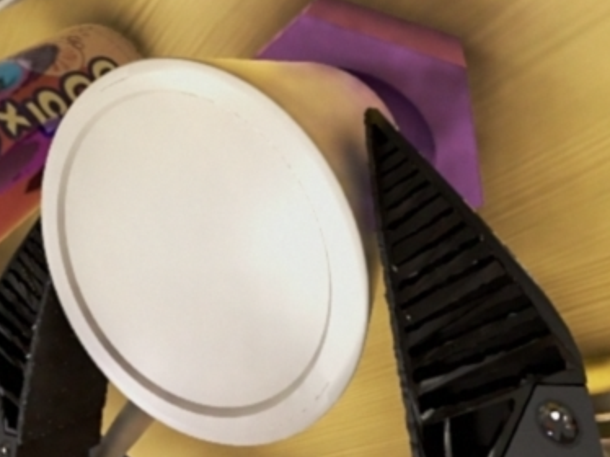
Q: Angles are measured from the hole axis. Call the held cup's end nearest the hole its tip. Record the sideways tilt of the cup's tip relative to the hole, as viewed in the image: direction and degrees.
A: Right, 11°
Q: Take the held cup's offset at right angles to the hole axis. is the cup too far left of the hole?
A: yes
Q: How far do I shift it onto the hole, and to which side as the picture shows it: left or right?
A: 11.3 mm to the right
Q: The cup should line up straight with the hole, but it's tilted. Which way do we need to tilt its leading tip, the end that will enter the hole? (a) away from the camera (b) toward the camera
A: b
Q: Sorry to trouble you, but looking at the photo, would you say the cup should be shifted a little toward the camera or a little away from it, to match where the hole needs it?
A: away
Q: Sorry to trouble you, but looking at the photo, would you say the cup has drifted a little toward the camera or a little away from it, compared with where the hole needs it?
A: toward
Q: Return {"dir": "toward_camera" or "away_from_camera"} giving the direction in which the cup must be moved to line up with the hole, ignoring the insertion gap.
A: {"dir": "away_from_camera"}
